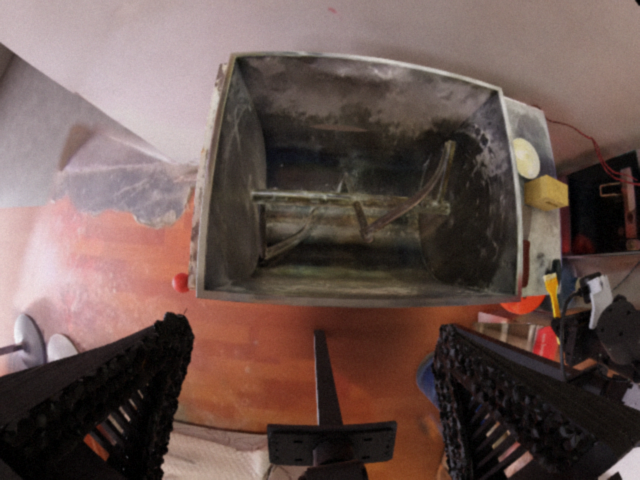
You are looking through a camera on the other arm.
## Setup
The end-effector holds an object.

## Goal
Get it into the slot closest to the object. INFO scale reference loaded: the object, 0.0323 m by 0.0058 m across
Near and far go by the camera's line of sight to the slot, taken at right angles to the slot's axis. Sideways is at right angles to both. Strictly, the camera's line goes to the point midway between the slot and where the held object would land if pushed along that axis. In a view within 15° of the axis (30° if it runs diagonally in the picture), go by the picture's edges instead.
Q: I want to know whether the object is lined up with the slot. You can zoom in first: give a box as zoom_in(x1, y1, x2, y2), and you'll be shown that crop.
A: zoom_in(470, 140, 640, 310)
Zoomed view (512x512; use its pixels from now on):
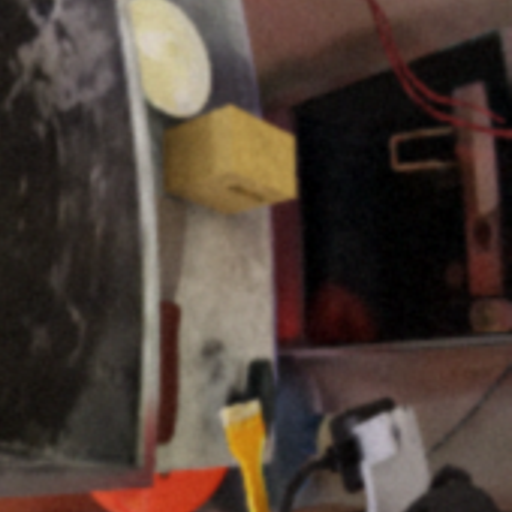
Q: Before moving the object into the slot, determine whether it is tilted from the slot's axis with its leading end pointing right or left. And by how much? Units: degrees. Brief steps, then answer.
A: Leading end at (239, 404)
50 mm back along its center line: (255, 487)
If it were straight, that would be at (227, 489)
The difference has a component of 27.8 px right
At about 1.53 px/mm, that's 27.8 / 1.53 = 18.2 mm
Its back end leans asin(18.2 / 50) = 21° that way, so its leading end points left
So: 21° left
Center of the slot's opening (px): (249, 193)
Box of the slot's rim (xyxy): [228, 185, 270, 201]
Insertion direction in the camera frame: [0.18, -0.98, 0.09]
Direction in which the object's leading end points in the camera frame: [-0.08, -0.94, 0.34]
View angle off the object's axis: 86°
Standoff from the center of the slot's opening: 129.0 mm
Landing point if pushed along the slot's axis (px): (249, 192)
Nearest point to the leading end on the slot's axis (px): (238, 405)
